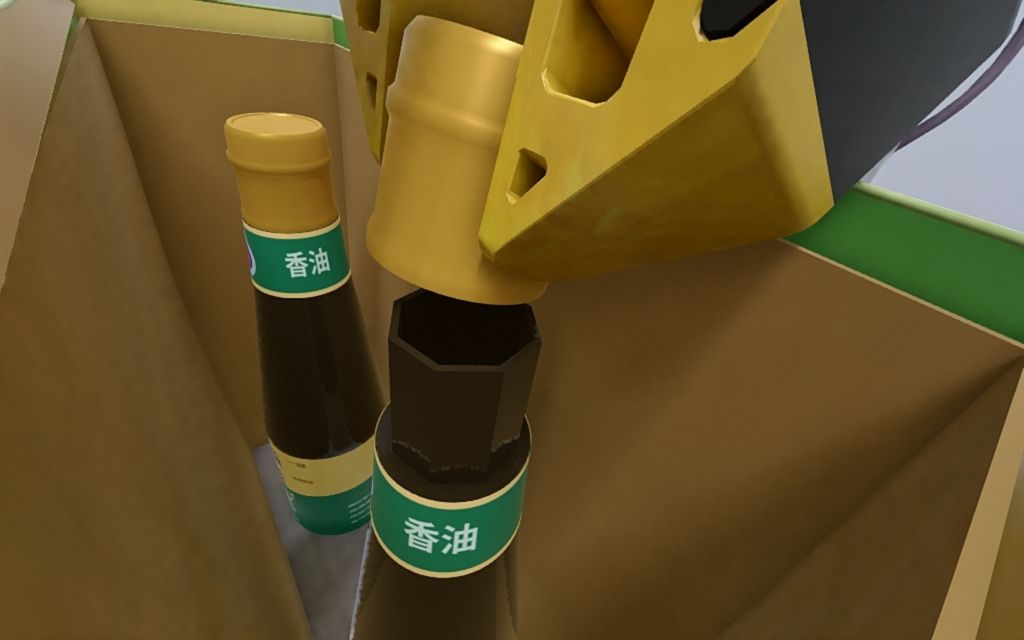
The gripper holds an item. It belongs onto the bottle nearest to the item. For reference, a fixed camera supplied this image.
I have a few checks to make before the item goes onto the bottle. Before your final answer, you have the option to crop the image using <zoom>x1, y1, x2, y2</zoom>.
<zoom>220, 0, 700, 480</zoom>
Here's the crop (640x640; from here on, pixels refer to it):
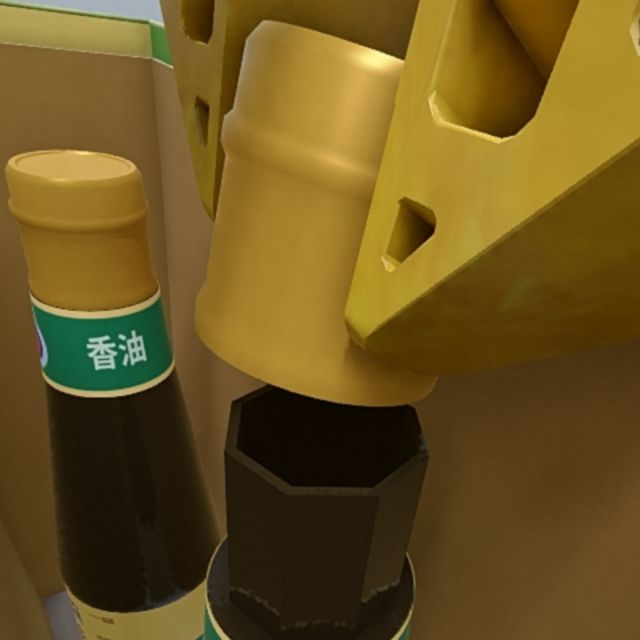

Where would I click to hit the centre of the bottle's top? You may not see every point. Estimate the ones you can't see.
[329, 427]

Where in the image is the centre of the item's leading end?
[320, 346]

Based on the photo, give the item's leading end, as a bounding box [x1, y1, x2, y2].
[193, 298, 434, 406]

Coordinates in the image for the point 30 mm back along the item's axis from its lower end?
[382, 110]

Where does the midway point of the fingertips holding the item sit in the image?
[306, 289]

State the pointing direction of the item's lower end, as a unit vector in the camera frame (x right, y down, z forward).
[-0.30, 0.85, 0.44]

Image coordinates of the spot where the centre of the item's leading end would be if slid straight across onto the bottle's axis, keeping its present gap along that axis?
[333, 379]

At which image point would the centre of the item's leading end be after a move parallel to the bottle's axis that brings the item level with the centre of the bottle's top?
[316, 391]

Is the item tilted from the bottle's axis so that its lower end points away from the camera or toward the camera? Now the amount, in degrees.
toward, 9 deg

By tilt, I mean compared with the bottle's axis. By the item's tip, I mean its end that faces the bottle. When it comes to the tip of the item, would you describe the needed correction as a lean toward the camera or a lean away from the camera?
Away

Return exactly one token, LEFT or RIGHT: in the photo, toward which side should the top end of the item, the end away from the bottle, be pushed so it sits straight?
LEFT

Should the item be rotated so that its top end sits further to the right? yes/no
no

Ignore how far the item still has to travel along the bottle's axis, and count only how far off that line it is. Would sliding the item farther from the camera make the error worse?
Yes

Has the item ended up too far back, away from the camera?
Yes

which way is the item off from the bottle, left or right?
left
